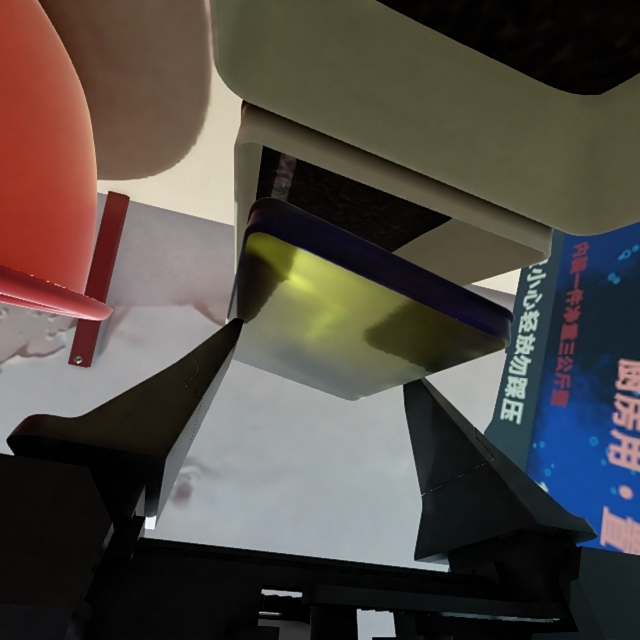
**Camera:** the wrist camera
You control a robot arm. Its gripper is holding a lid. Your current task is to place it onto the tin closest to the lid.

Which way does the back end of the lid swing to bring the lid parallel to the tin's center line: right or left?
Right
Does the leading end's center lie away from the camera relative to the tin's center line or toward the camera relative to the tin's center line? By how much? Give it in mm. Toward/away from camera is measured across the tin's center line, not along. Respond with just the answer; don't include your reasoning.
18.7 mm away
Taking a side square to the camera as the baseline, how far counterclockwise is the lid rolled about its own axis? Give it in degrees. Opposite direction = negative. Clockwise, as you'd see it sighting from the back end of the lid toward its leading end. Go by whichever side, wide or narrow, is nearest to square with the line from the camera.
-15
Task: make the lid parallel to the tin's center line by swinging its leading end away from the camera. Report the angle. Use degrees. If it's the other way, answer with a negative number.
-18
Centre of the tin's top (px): (338, 270)
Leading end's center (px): (328, 330)
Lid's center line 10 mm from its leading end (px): (323, 349)
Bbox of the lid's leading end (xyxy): [222, 184, 526, 387]
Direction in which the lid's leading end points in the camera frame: [0.24, -0.85, 0.47]
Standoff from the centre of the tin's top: 24.1 mm
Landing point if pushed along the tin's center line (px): (338, 283)
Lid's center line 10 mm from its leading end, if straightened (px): (323, 351)
